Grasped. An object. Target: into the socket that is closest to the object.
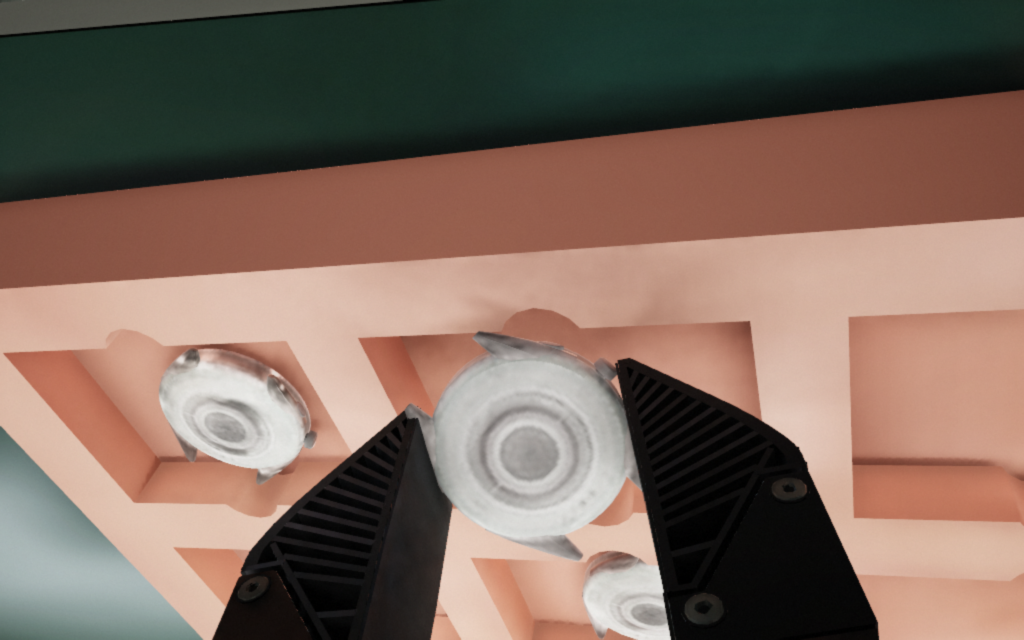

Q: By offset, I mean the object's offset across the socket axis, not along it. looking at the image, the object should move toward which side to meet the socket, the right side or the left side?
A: the right side
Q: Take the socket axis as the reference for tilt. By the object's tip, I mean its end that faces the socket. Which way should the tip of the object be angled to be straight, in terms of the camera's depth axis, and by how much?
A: Toward the camera, 28°
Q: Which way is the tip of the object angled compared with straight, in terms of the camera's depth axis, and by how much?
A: Away from the camera, 28°
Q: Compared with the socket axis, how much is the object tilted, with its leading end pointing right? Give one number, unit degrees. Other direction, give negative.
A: -4
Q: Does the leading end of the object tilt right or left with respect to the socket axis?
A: Left
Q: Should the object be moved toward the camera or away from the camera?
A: away from the camera
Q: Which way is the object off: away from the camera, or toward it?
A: toward
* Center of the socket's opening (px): (572, 427)
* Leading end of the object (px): (531, 434)
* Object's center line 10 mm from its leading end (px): (529, 453)
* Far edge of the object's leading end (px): (515, 522)
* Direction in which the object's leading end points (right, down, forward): [0.06, -0.23, 0.97]
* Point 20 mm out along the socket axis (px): (558, 497)
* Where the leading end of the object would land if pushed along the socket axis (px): (540, 395)
